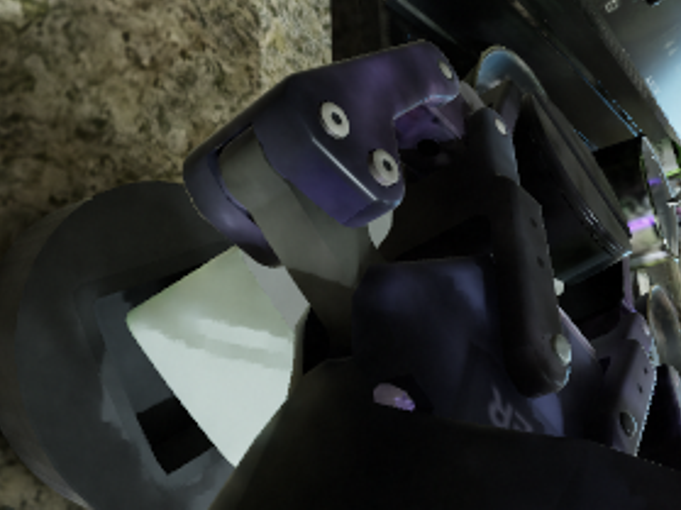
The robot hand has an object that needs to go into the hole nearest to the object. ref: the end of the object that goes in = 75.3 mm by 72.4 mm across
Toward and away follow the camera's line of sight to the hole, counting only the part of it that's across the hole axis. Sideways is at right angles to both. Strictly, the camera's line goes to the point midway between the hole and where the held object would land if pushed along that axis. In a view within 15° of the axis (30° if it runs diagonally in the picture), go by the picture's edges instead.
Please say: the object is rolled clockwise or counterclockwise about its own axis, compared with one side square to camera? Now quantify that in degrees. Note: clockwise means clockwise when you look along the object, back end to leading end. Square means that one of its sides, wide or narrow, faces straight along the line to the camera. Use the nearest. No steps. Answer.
Counterclockwise, 12°
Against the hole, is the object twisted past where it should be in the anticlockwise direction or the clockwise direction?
anticlockwise
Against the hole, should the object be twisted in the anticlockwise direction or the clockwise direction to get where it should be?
clockwise
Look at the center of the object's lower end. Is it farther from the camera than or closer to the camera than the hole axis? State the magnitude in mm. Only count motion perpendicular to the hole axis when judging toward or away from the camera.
Farther, 2.8 mm
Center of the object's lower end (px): (226, 356)
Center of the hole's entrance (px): (192, 361)
